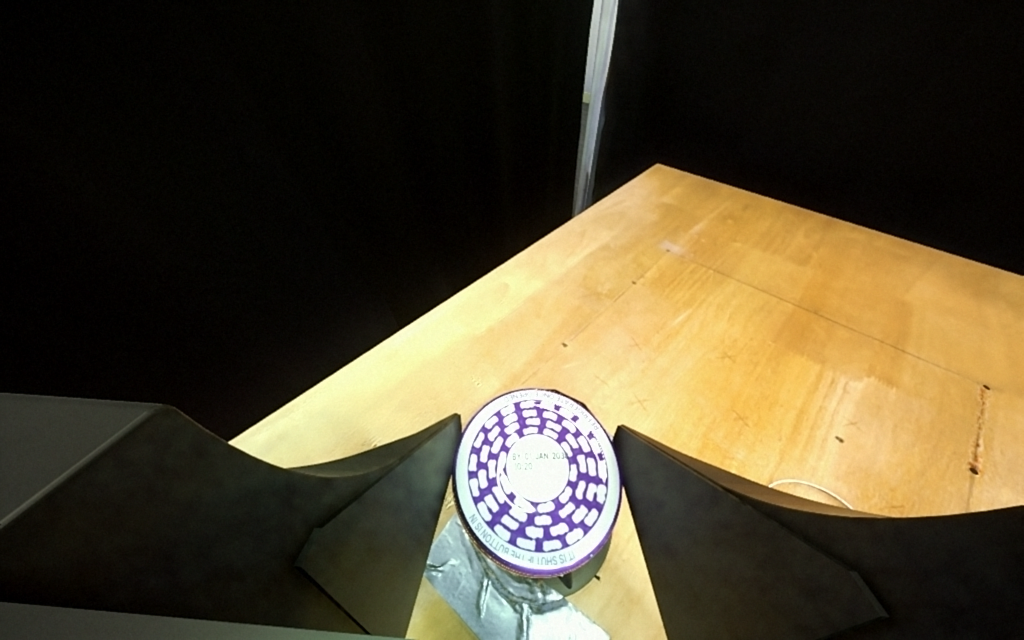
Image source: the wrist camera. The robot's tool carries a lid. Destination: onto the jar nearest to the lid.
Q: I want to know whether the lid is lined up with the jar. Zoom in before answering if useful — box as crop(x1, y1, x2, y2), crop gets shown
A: crop(240, 220, 660, 640)
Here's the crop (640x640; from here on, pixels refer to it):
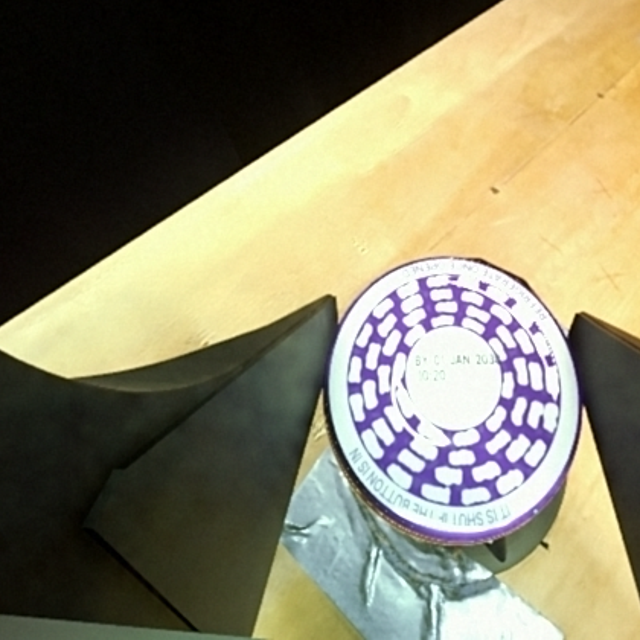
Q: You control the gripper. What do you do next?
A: Swing the lid's upper end 6 deg left, pivoting on its bottom. Shift the lid 2.6 mm right and 11.0 mm away from the camera. Then guide it straight on.
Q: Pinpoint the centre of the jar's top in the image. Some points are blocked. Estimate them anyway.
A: [461, 349]
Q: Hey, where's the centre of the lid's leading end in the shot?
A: [450, 381]
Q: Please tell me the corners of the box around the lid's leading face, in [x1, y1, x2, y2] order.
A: [322, 264, 576, 545]
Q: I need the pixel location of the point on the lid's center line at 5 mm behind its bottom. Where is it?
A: [452, 377]
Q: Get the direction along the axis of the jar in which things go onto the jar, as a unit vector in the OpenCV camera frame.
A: [0.05, 0.64, 0.76]
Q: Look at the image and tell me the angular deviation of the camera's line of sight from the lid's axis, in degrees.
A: 14 deg
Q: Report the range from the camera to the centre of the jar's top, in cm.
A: 15.1 cm
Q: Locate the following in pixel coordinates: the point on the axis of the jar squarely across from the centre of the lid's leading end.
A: [462, 340]
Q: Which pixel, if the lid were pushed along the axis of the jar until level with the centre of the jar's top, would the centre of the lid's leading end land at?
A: [450, 388]
